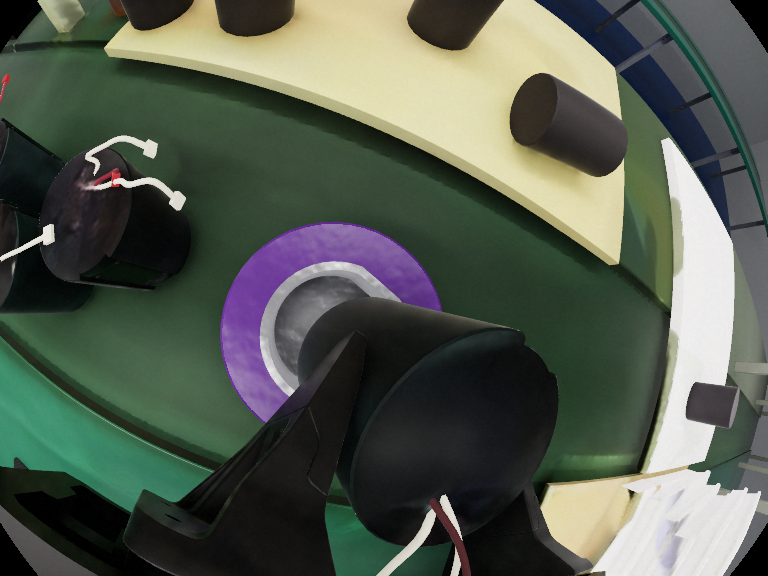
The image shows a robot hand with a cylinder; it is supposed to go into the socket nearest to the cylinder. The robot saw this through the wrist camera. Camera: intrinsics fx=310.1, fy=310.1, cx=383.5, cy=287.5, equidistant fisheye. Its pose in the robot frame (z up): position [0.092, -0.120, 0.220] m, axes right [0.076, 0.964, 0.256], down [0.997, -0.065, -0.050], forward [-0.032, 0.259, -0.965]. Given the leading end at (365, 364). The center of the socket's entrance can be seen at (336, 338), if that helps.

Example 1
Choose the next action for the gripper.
Swing the cylinder's tail end 7° left and 6° up in the image, pivoting on its leading end. Shift the cylinder 14.7 mm left and 14.0 mm up in the image. Then slide it straight in.
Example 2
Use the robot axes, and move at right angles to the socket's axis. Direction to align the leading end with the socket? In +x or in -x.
-x
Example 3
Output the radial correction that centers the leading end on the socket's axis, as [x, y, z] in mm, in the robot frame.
[-15.1, -13.6, 0.0]
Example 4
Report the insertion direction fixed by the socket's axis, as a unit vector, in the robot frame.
[0.00, 0.00, -1.00]
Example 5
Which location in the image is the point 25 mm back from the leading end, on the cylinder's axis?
(382, 379)
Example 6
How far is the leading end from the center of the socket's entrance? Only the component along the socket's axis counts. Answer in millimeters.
Unclear from nearly end-on: probably 0 to 18 mm. A look from the side would settle it.
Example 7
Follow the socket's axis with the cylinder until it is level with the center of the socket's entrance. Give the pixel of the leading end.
(361, 361)
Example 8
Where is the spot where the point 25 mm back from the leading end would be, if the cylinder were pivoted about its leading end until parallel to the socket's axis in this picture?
(375, 374)
